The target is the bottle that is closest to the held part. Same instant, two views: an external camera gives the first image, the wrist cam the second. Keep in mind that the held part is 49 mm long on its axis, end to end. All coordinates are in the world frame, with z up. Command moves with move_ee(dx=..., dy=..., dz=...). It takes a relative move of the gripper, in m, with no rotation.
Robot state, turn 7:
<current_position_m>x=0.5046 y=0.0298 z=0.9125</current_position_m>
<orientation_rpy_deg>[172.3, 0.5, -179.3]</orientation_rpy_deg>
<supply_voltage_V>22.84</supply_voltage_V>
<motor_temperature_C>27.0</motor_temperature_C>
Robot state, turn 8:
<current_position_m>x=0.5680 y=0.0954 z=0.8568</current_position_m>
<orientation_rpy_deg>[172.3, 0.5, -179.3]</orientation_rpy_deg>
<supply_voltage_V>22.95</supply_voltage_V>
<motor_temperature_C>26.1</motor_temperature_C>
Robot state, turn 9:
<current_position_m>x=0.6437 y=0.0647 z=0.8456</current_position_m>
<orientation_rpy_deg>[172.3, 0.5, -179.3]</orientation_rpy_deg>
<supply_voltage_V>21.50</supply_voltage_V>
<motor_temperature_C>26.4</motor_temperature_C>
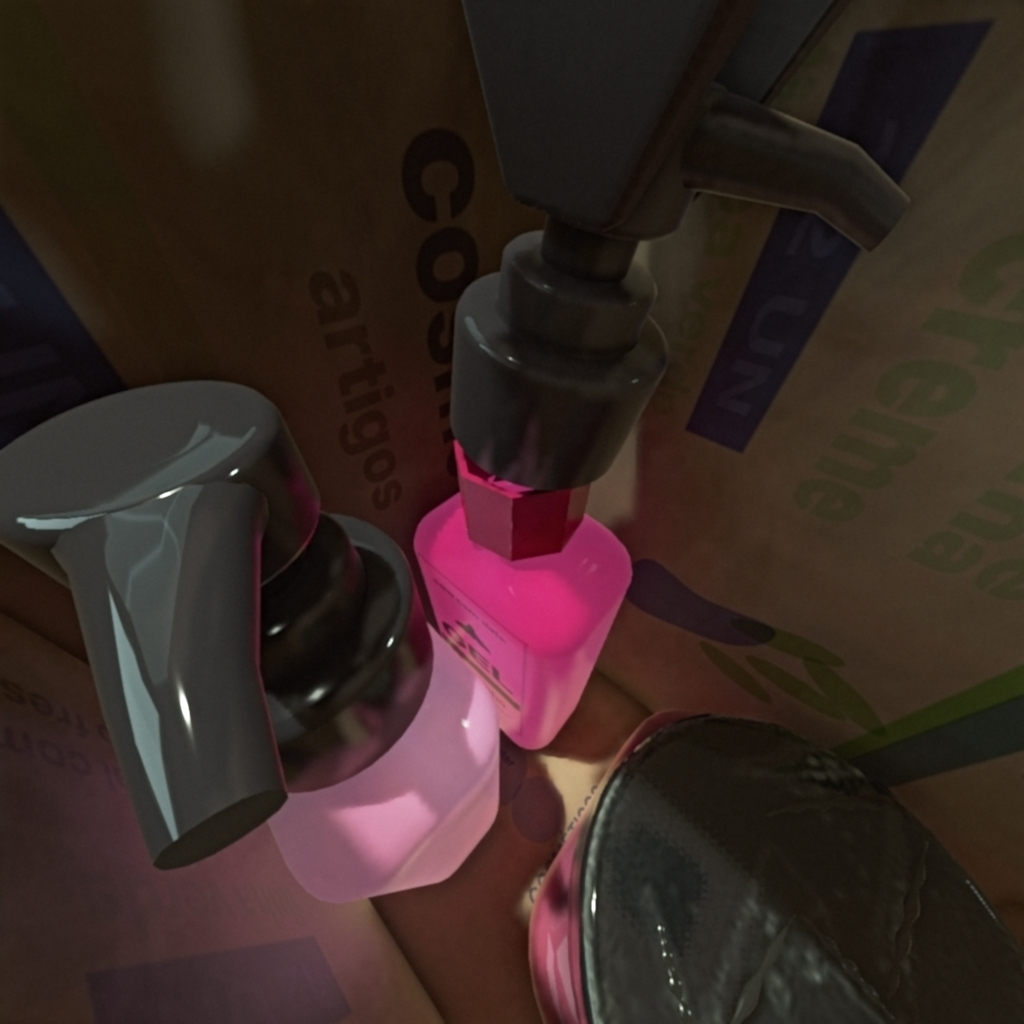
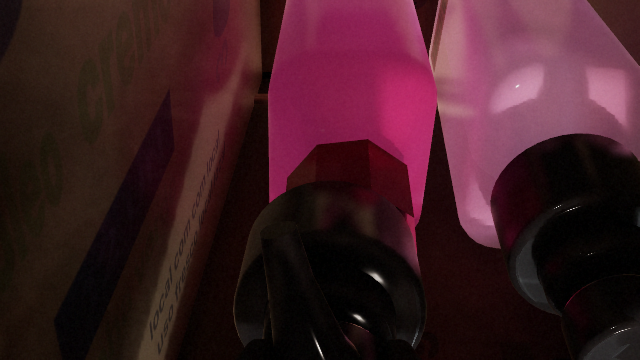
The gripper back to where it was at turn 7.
move_ee(dx=-0.1391, dy=-0.0349, dz=0.0669)

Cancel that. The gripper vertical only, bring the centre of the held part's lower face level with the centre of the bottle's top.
move_ee(dx=0.0000, dy=0.0000, dz=-0.0039)

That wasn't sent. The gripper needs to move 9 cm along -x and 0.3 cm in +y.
move_ee(dx=-0.0900, dy=0.0030, dz=0.0000)
